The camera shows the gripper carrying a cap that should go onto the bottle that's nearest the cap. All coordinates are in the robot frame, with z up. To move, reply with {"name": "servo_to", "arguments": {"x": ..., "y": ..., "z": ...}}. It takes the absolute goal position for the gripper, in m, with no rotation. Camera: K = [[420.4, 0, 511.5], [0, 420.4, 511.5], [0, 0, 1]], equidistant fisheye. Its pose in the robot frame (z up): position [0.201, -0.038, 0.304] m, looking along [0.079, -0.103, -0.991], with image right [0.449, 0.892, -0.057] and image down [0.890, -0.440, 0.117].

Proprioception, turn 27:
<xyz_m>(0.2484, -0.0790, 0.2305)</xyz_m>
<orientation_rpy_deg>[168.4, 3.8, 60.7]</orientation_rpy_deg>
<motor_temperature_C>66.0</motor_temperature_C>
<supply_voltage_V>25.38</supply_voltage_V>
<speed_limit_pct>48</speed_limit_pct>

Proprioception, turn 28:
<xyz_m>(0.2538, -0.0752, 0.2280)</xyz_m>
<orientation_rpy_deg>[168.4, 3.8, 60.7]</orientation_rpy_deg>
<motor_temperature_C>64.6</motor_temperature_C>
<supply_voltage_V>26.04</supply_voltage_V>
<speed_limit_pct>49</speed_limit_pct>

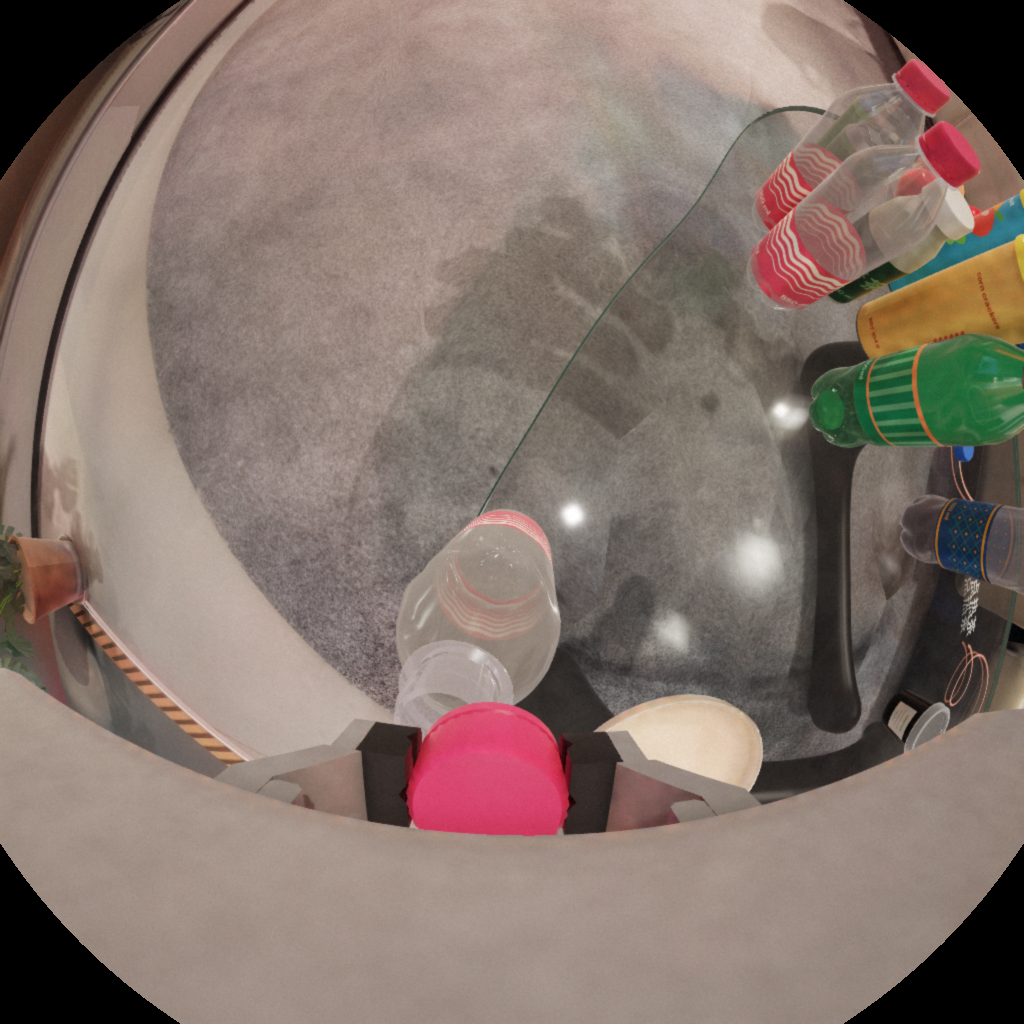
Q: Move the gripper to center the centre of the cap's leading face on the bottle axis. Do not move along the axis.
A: {"name": "servo_to", "arguments": {"x": 0.2472, "y": -0.0863, "z": 0.2280}}
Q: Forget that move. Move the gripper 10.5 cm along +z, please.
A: {"name": "servo_to", "arguments": {"x": 0.2538, "y": -0.0752, "z": 0.3330}}
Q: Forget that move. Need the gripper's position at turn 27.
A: (0.2484, -0.0790, 0.2305)
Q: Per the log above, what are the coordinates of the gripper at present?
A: (0.2538, -0.0752, 0.2280)
